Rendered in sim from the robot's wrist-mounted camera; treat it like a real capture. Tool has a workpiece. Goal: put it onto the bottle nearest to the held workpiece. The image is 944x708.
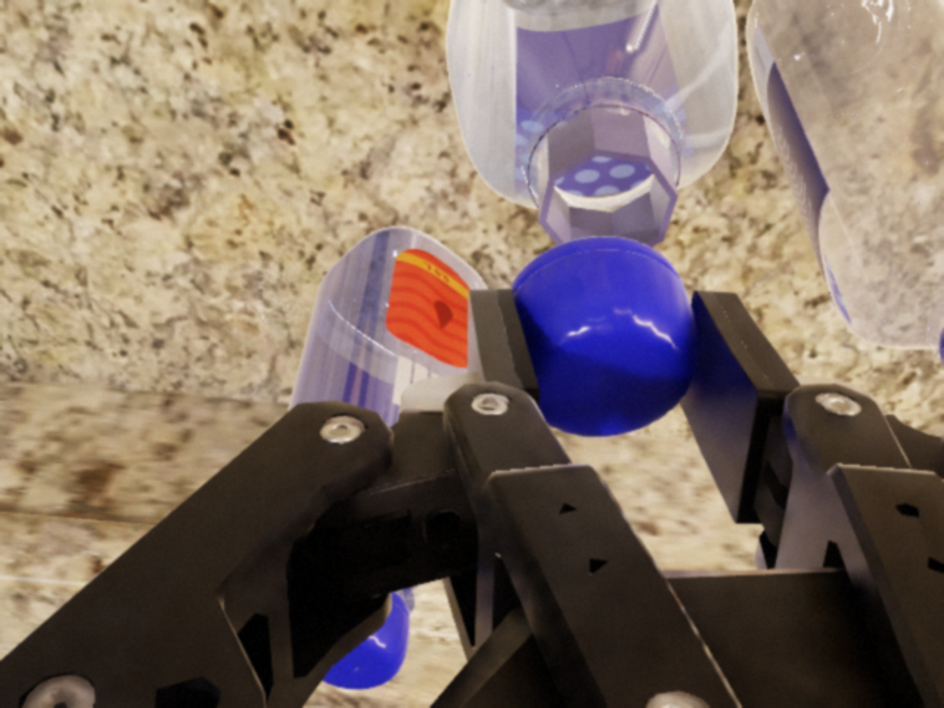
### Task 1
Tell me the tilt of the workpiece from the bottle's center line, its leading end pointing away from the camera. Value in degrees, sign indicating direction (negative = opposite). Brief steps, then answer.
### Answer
Leading end at (592, 301)
20 mm back along its center line: (607, 385)
If it were straight, that would be at (598, 379)
The difference has a component of 7.4 px away from the camera
At about 4.57 px/mm, that's 7.4 / 4.57 = 1.6 mm
Its back end leans asin(1.6 / 20) = 5° that way, so its leading end points toward the camera
So: -5
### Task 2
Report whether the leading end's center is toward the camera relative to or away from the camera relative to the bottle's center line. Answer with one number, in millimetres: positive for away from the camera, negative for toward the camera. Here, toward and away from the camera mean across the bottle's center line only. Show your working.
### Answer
Leading end at (592, 301), bottle at (607, 209)
Gap along the axis ≈ 24.4 mm
Pushed straight on, it lands at (585, 223)
Its miss has a component of 10.6 px away from the camera
Scale that way ≈ 4.37 px/mm
Offset = 10.6 / 4.37 = 2.4 mm
So: 2.4
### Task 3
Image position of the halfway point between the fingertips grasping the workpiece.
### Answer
(594, 346)
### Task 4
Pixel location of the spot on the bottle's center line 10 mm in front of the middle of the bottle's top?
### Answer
(610, 240)
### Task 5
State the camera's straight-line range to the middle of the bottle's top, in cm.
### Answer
19.7 cm
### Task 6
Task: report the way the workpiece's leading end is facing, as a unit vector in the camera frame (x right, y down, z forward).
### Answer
[-0.04, -0.71, 0.70]
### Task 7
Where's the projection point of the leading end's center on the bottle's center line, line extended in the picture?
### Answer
(616, 288)
